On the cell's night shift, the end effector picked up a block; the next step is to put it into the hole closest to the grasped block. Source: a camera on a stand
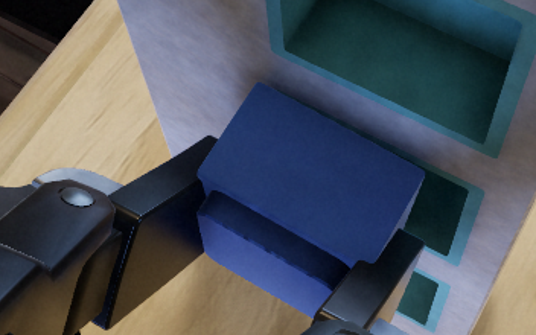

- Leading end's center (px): (334, 159)
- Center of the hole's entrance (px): (372, 183)
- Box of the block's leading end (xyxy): [257, 78, 427, 230]
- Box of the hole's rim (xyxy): [288, 101, 469, 257]
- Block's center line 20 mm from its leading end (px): (277, 253)
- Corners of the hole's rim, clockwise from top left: (288, 101), (469, 190), (447, 257), (295, 179)
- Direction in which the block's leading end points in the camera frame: [0.51, -0.80, 0.31]
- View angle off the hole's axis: 69.0 degrees

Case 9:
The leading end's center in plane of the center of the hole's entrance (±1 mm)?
Yes
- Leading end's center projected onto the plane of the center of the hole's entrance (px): (335, 158)

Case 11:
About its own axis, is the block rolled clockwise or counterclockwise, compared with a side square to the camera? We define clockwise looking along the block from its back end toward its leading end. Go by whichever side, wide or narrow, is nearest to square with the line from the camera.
Counterclockwise

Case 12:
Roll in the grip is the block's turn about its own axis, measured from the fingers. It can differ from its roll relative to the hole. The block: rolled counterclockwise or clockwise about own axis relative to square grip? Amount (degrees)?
Clockwise, 4.0 degrees

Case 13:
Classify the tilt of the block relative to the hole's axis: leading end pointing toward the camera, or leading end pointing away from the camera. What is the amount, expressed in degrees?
Toward, 0.8 degrees

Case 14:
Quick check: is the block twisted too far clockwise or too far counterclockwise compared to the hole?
clockwise

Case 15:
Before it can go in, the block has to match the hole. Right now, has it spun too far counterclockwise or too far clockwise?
clockwise
